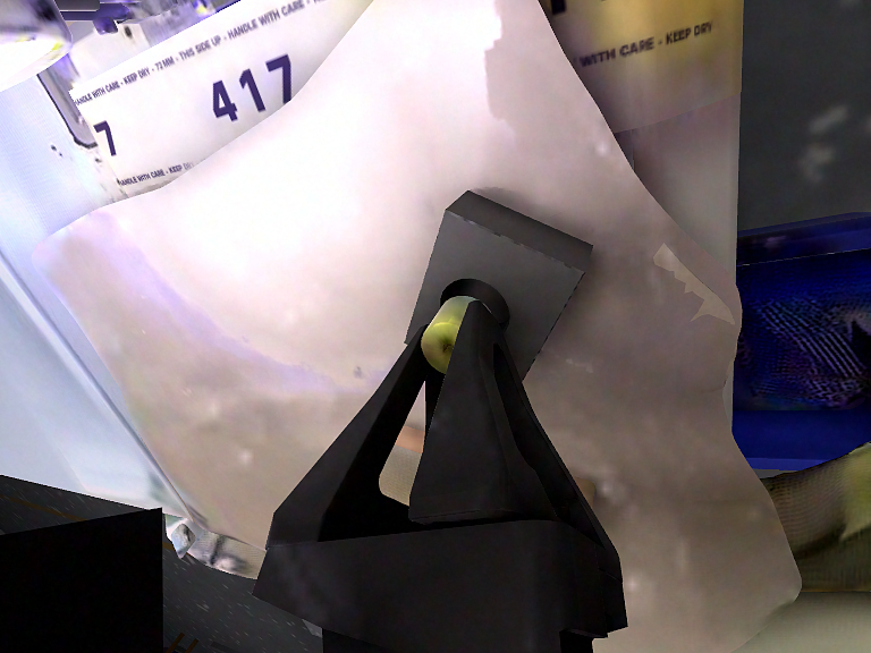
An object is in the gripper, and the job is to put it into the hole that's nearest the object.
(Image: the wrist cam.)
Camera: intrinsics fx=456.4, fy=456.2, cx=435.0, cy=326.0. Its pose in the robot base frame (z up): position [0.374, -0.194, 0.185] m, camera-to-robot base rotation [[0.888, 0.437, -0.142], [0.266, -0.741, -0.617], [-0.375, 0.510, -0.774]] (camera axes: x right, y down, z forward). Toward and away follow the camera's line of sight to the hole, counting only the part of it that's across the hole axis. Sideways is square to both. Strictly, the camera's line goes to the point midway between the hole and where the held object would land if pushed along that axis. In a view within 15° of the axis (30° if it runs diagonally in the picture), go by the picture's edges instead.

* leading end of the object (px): [466, 321]
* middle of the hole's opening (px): [474, 311]
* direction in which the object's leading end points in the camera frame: [0.31, -0.44, 0.84]
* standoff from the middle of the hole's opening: 5.5 mm
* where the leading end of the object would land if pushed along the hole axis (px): [471, 313]
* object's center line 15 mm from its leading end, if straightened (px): [451, 344]

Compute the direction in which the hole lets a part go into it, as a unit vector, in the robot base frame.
[0.00, 0.00, -1.00]

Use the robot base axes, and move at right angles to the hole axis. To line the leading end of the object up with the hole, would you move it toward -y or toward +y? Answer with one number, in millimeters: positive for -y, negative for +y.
-1.6

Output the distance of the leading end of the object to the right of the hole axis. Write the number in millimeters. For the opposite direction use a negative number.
-0.3

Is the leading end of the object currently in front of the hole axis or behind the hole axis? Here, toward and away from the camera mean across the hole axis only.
behind

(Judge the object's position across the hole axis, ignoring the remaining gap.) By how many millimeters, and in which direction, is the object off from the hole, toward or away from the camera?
1.6 mm away from the camera

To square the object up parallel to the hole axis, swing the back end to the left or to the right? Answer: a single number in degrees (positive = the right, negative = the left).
-1

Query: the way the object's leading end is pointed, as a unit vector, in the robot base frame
[-0.03, -0.11, -0.99]

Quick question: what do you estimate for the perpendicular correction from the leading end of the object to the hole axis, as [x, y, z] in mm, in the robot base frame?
[0.5, 1.6, 0.0]

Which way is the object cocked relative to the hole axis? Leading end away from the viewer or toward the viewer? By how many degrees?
6° away
